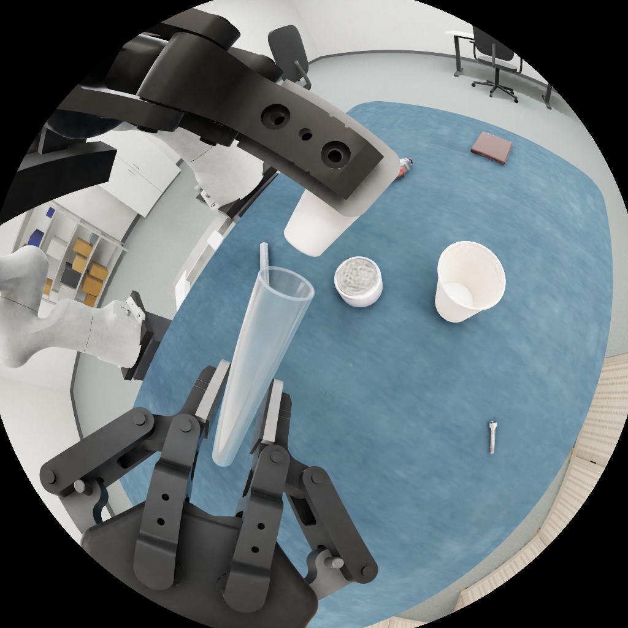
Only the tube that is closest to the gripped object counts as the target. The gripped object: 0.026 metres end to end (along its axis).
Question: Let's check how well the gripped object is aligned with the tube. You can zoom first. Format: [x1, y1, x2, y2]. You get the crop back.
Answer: [220, 160, 360, 300]
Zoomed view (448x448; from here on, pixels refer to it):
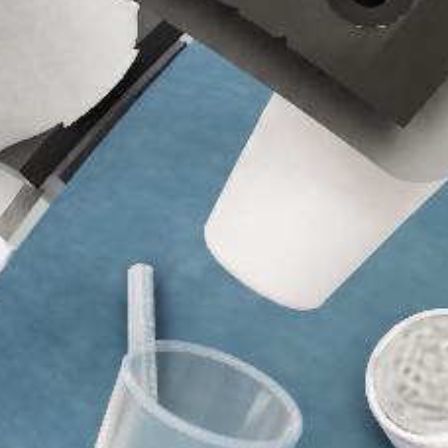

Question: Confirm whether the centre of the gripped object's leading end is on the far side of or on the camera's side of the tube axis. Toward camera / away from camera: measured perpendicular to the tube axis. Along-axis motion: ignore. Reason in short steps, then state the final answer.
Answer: Leading end at (261, 268), tube at (216, 387)
Gap along the axis ≈ 12.9 mm
Pushed straight in, it lands at (218, 367)
Its miss has a component of 19.2 px away from the camera
Scale that way ≈ 3.7 px/mm
Offset = 19.2 / 3.7 = 5.2 mm
So: Far side

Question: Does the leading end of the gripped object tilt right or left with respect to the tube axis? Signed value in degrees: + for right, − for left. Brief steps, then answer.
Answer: Leading end at (261, 268)
10 mm back along its center line: (313, 195)
If it were straight, that would be at (298, 185)
The difference has a component of 17.9 px right
At about 9.6 px/mm, that's 17.9 / 9.6 = 1.9 mm
Its rear end leans asin(1.9 / 10) = 11° that way, so its leading end points left
So: -11

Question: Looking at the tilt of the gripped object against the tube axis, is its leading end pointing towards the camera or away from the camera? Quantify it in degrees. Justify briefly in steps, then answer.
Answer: If it were straight, the gripped object would be seen about 75° from end-on
It's seen about 71° from end-on
Its rear end leans 75 - 71 = 4° towards the camera, so its leading end points away from the camera
So: 4° away
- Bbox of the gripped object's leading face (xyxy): [199, 226, 319, 314]
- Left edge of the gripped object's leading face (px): (201, 230)
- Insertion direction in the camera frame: [-0.40, 0.77, 0.50]
